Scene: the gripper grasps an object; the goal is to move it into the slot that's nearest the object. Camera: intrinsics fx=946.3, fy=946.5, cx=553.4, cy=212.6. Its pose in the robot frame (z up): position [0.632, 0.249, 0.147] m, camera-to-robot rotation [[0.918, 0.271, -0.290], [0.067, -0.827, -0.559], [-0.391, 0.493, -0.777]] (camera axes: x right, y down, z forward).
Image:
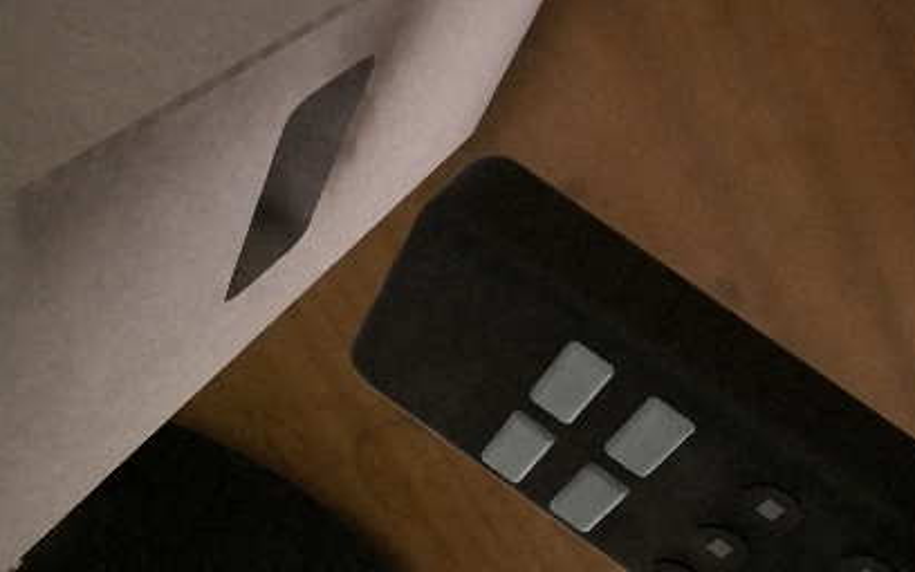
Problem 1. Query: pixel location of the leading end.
[405, 254]
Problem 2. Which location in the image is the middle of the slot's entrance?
[297, 183]
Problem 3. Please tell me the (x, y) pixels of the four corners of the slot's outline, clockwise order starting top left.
[290, 107], [381, 46], [303, 238], [220, 310]
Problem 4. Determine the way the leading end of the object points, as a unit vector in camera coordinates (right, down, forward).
[-0.82, -0.57, 0.05]
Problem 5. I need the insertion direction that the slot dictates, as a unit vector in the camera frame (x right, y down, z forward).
[-0.82, -0.58, 0.04]
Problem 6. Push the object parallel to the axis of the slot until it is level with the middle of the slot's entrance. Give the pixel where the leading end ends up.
[309, 186]
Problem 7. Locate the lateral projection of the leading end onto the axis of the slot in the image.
[397, 254]
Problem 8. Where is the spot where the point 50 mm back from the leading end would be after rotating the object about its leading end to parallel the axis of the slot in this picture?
[756, 505]
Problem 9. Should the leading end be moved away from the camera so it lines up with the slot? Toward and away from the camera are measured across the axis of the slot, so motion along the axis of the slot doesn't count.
no
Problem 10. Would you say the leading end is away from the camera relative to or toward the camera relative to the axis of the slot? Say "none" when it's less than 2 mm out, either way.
away
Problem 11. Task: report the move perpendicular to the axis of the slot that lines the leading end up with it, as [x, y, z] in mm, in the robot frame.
[1.2, 2.8, 3.6]
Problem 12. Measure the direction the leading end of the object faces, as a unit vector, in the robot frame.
[-0.92, 0.39, 0.00]
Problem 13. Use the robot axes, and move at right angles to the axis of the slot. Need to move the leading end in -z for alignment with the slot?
no
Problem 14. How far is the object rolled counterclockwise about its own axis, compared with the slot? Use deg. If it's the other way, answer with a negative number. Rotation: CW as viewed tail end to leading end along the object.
0.5
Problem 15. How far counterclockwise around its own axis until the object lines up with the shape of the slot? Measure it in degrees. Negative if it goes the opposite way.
-0.5
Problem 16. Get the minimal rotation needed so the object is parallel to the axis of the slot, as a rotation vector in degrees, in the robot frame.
[0, 0, 0]
